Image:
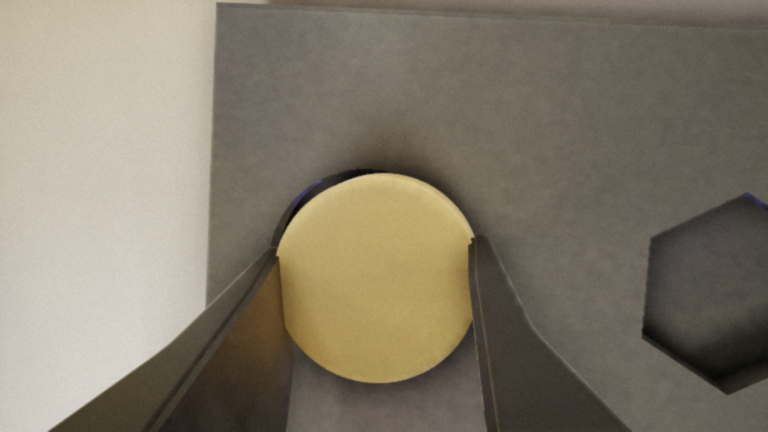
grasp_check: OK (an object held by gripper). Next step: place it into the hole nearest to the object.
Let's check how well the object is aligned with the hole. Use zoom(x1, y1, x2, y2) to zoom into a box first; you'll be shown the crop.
zoom(190, 22, 600, 432)
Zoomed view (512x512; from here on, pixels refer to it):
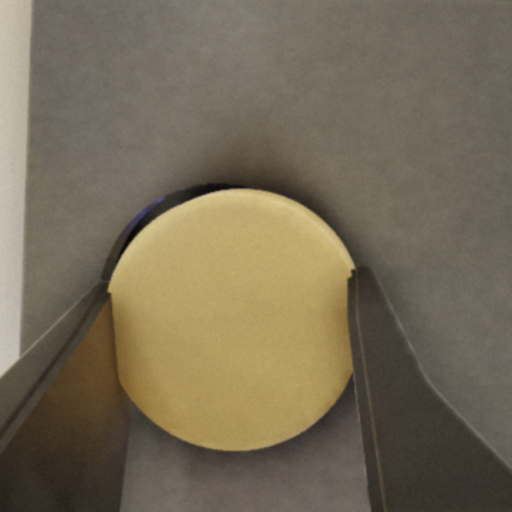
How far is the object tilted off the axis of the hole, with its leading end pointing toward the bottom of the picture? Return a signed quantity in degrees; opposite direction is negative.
0.1
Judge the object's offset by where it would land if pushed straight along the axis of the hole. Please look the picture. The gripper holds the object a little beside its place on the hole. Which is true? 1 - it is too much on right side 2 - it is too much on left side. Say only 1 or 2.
1
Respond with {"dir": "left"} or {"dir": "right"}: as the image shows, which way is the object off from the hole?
{"dir": "right"}
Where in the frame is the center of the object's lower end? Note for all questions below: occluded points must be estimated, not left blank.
(242, 308)
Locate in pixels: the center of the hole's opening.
(219, 307)
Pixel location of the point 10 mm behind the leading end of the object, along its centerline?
(234, 320)
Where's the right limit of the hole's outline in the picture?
(343, 309)
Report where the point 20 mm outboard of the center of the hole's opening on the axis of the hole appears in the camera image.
(196, 333)
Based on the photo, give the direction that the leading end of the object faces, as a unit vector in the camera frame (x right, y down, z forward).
[0.11, -0.09, 0.99]
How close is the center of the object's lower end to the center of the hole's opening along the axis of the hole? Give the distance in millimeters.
Unclear from nearly end-on: about 0 to 4 mm. A look from the side would help.
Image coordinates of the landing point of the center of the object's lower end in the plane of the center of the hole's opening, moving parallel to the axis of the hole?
(243, 307)
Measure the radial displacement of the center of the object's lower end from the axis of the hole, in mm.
3.3 mm
